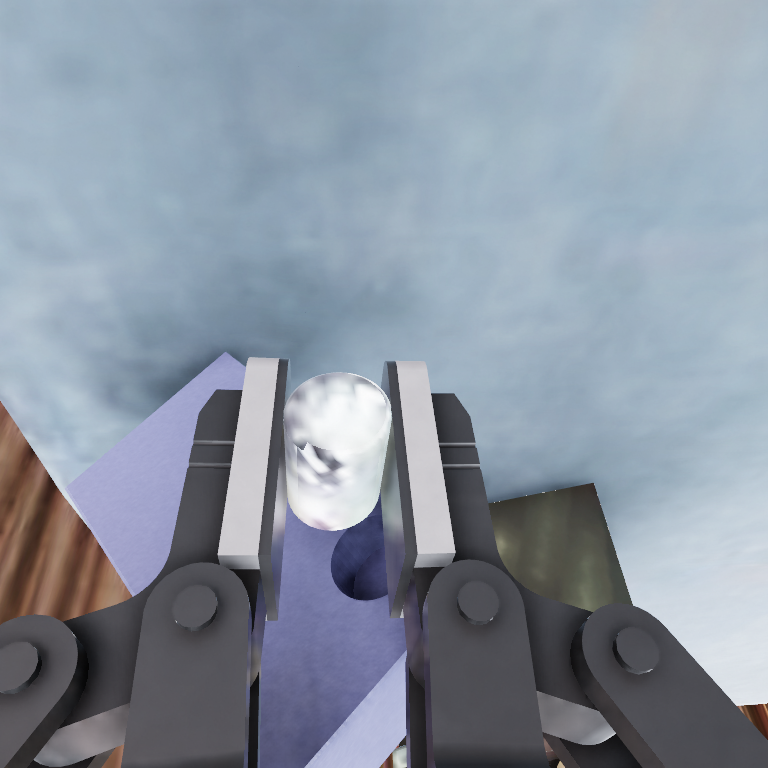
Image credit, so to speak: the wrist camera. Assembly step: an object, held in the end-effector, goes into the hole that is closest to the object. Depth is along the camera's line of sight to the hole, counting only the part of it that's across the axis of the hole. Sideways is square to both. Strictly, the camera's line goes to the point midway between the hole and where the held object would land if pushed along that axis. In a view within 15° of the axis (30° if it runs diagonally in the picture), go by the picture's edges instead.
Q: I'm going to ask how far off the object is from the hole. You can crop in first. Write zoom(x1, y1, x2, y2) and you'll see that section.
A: zoom(190, 370, 520, 700)
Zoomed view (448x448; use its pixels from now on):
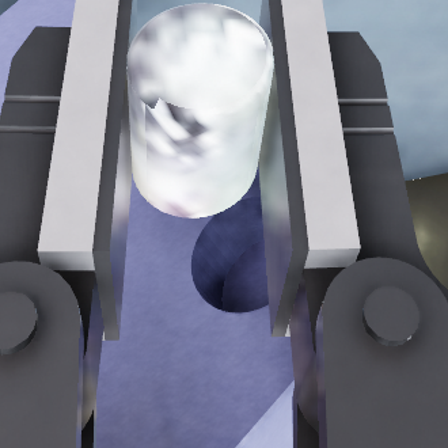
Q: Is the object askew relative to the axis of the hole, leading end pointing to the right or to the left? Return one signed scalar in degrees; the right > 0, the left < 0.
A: -19
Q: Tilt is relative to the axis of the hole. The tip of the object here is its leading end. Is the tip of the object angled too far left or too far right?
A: Too far left
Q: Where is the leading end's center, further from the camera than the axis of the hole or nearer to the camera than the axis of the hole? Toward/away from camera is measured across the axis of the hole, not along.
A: further
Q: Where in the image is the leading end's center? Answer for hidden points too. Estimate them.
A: x=195, y=162
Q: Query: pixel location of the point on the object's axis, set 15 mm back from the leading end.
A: x=199, y=96
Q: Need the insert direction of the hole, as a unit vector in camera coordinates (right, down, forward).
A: [0.30, 0.62, 0.72]
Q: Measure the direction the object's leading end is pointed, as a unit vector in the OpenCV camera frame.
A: [-0.10, 0.65, 0.75]
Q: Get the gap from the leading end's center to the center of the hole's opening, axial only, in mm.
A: 22.1 mm
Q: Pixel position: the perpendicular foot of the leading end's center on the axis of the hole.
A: x=195, y=181
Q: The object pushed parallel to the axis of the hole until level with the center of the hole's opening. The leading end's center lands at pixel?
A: x=247, y=234
